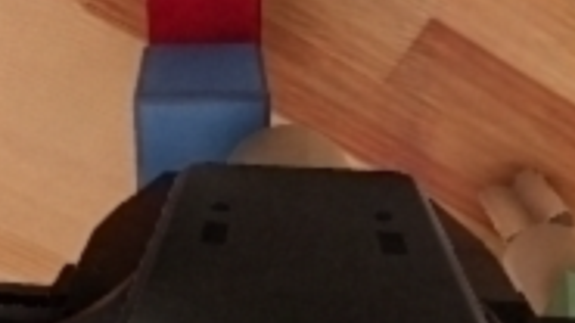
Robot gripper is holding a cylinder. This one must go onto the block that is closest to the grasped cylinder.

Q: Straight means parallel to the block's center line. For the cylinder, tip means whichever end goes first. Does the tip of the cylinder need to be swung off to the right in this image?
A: No.

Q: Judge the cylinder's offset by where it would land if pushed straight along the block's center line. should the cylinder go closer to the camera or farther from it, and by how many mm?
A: closer to the camera, 8 mm

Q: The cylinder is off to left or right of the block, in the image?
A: Right

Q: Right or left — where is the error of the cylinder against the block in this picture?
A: Right

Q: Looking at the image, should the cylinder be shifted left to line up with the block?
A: Yes

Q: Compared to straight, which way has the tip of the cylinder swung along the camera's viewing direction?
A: Away from the camera
